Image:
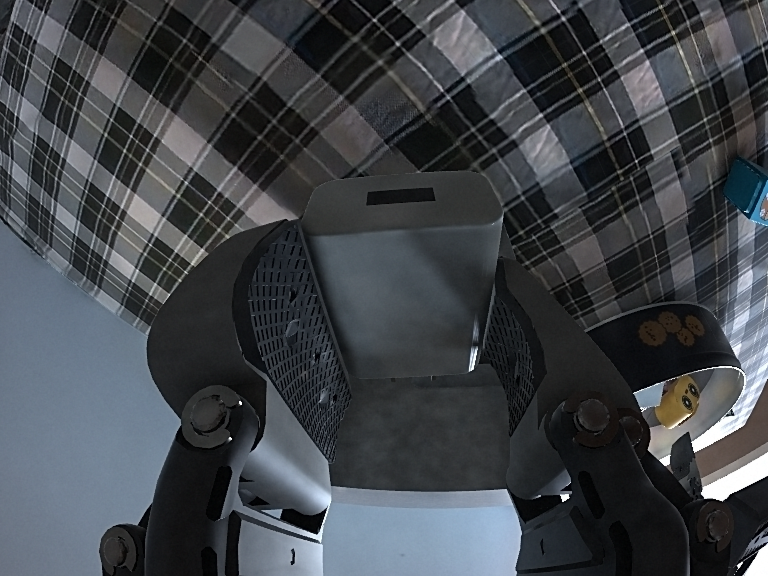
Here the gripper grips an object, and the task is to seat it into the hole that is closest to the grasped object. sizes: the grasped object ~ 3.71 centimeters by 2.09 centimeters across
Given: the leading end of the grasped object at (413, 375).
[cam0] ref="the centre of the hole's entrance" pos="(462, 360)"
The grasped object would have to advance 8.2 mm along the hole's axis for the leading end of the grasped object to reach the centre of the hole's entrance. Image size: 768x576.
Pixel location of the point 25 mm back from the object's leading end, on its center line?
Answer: (410, 326)
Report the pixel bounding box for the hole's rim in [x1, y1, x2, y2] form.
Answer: [407, 334, 519, 387]
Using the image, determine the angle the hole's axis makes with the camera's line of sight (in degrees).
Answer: 36°
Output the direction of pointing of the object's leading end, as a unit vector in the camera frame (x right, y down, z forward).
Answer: [0.10, 0.71, 0.69]
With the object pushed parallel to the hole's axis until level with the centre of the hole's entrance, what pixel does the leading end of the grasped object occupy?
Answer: (414, 388)
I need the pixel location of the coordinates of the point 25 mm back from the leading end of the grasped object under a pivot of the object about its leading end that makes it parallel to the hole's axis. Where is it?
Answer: (408, 323)
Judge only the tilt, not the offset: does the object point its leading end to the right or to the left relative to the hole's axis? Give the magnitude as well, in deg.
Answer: Left, 1°
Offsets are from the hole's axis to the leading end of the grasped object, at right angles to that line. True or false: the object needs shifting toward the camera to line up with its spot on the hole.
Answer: False
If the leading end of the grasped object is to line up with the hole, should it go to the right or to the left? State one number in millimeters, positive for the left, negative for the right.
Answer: -16.5
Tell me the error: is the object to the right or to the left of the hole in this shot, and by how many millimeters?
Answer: To the left, 16.5 millimeters
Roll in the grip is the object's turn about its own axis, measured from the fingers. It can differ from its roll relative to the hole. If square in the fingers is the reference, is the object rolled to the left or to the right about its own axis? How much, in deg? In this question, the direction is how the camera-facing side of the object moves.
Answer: 0°
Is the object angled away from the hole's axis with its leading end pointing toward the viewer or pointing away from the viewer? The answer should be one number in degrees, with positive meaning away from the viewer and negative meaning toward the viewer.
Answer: 2
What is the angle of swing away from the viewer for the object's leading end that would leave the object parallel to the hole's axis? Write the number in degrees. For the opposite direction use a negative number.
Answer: -2
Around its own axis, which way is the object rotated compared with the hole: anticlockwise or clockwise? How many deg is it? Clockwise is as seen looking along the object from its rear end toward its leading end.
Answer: Anticlockwise, 4°
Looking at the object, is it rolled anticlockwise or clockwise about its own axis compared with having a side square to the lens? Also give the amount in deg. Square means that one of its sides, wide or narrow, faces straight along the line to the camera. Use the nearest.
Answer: Clockwise, 1°
